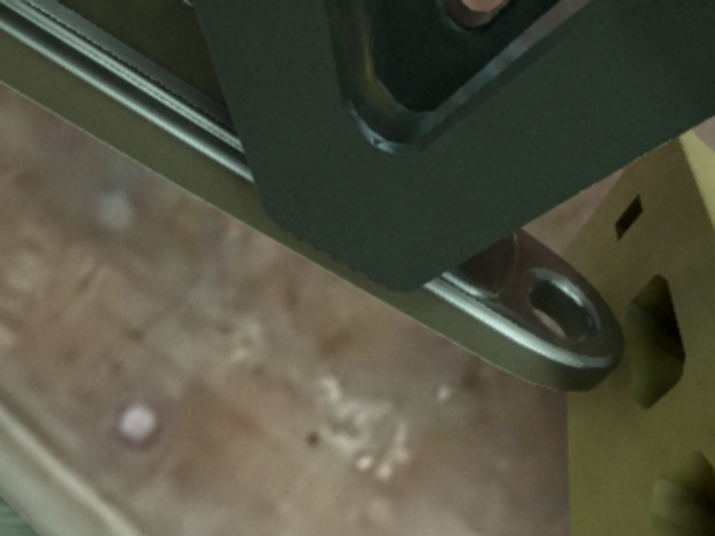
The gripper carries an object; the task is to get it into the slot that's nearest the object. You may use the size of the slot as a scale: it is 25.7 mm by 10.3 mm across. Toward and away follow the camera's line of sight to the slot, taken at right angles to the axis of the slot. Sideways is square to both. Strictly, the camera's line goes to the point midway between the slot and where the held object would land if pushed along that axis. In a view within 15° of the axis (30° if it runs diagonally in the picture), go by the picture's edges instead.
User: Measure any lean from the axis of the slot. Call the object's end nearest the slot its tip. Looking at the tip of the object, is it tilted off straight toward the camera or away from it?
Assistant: Toward

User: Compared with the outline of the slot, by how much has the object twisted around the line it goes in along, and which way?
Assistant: Clockwise, 5°.

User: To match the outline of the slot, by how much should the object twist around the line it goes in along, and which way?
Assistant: Anticlockwise, 5°.

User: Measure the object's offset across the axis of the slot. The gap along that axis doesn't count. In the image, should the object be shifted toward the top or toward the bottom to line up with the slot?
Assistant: Toward the top

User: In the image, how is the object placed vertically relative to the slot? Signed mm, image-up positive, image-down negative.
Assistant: -5.5 mm
